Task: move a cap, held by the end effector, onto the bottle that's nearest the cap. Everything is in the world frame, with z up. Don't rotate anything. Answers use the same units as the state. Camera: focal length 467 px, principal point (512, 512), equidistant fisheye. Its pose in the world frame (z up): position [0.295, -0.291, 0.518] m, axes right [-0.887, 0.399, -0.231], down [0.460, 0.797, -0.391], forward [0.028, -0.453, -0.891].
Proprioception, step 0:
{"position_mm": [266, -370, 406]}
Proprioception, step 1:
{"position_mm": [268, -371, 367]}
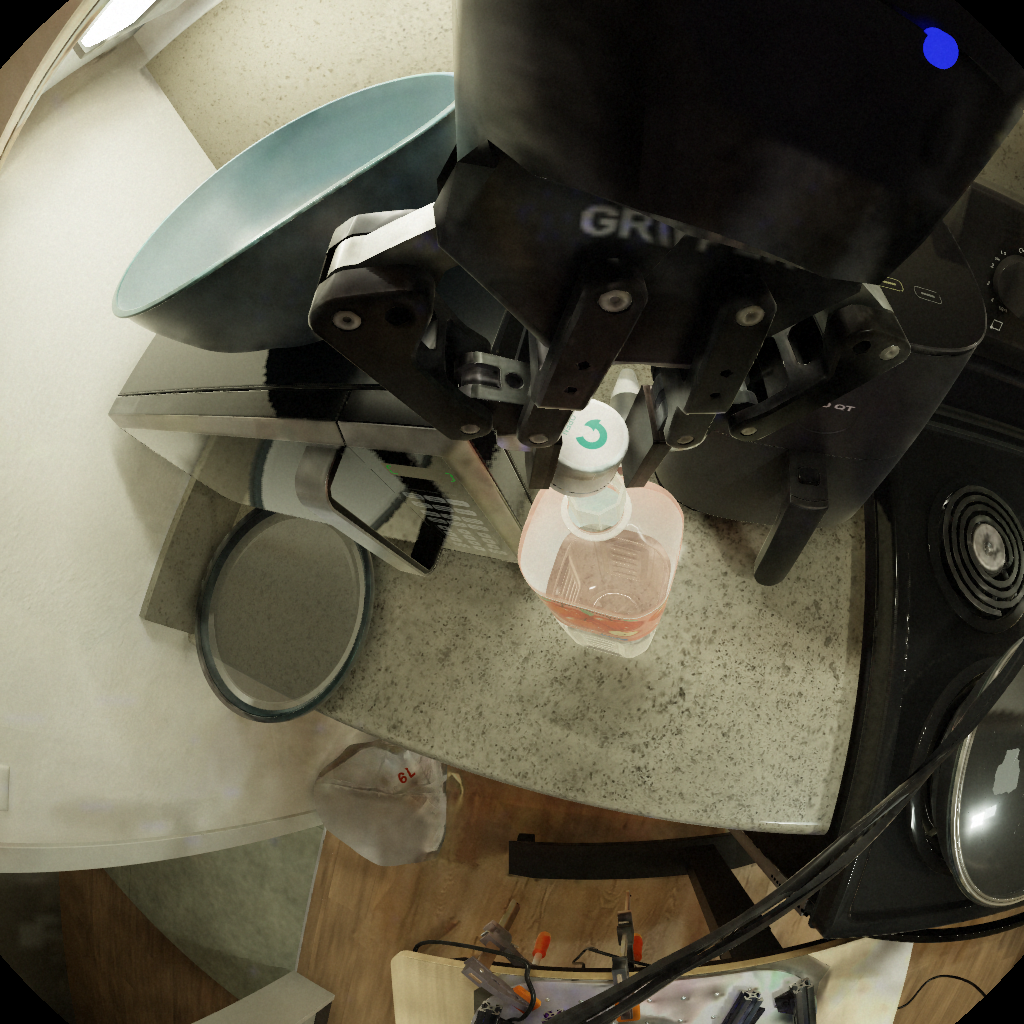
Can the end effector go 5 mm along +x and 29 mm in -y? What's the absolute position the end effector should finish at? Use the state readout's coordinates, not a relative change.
[273, -400, 367]

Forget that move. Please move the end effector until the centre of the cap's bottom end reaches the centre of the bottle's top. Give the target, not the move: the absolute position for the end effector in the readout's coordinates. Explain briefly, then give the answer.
Now at [268, -371, 367]
Move by [-4, 4, -20]
x: 268 - 4 = 264
y: -371 + 4 = -367
z: 367 - 20 = 347
Final answer: [264, -367, 347]
